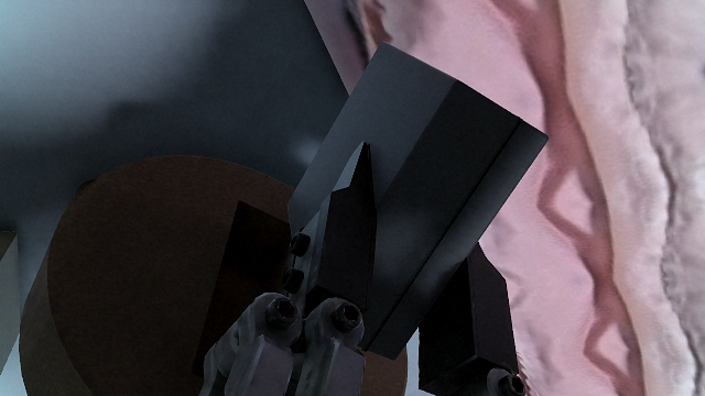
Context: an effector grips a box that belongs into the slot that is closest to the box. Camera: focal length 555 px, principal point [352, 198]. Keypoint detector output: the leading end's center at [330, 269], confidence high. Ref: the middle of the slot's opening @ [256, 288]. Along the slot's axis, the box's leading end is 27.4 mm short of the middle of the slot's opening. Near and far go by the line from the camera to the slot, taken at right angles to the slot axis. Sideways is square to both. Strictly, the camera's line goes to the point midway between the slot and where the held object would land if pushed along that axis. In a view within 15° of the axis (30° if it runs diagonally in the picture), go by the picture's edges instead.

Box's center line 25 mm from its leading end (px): [370, 206]
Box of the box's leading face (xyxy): [286, 204, 394, 363]
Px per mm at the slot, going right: 2.9
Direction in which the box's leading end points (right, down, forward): [-0.51, 0.83, 0.24]
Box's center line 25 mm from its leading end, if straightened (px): [374, 220]
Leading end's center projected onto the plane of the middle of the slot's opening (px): [289, 316]
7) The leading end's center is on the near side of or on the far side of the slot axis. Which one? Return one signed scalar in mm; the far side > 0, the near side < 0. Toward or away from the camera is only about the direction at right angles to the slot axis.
-1
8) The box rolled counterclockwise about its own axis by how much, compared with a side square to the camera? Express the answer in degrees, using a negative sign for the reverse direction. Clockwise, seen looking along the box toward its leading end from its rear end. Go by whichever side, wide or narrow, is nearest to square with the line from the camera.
+21
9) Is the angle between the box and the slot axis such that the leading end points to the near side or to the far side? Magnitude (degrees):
17 degrees to the near side
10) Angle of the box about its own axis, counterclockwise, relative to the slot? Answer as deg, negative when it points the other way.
0
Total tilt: 18 degrees
